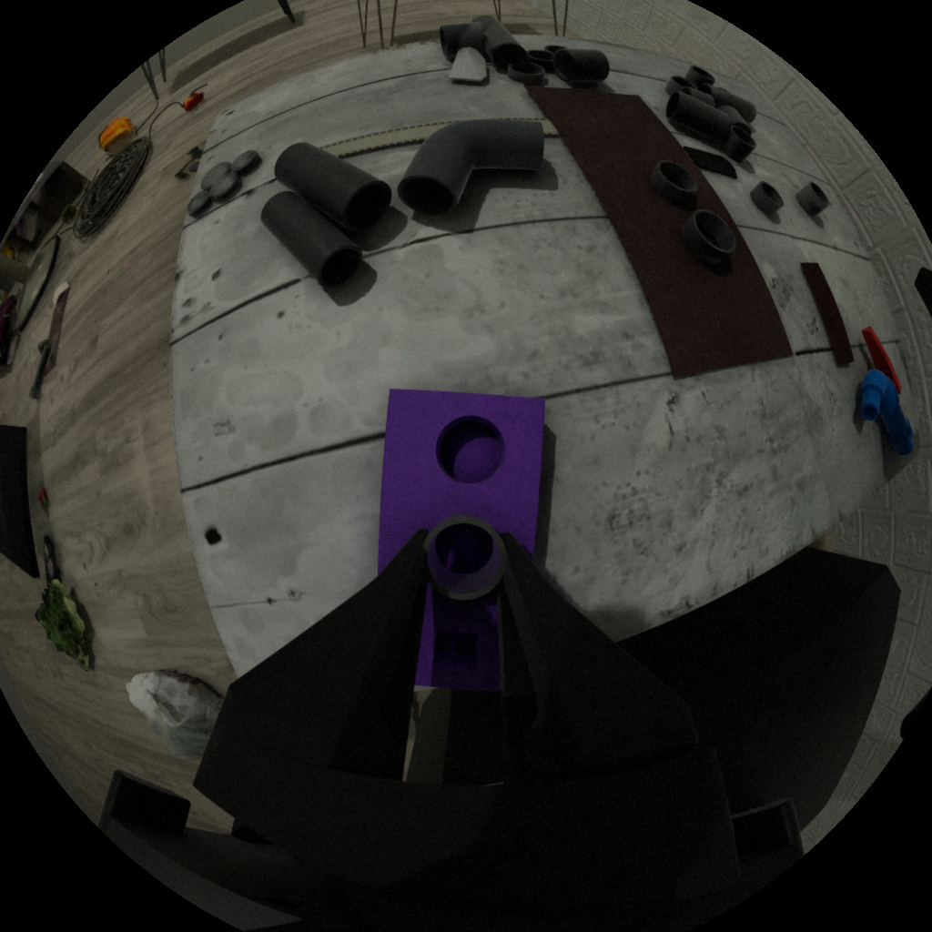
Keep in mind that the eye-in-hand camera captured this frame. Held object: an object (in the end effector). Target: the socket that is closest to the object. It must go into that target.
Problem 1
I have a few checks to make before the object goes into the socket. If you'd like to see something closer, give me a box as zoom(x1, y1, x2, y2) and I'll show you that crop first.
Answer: zoom(390, 460, 580, 650)
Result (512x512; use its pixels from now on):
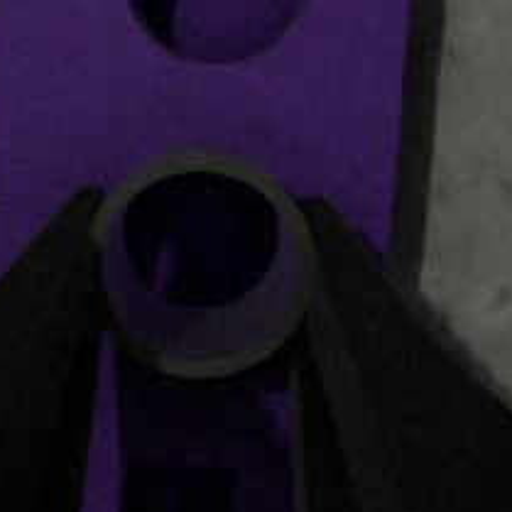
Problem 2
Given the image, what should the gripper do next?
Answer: Swing the object's rear end 4° toward the bottom of the picture, pivoting on its leading end. Shift the object 0.6 mm to the left and 5.0 mm toward the bottom of the picture. Then slide it straight in.
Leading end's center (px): (200, 232)
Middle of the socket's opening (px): (196, 264)
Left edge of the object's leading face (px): (108, 231)
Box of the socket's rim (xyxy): [104, 174, 289, 351]
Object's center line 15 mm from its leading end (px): (199, 252)
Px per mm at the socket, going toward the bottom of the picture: 7.5
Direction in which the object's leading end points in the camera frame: [0.00, 0.08, 1.00]
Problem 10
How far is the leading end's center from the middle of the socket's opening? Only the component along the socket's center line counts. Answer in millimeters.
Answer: Hard to tell from nearly end-on: probably 0 to 14 mm. A side view would help.
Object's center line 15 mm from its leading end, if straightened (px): (197, 261)
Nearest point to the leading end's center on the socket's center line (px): (196, 271)
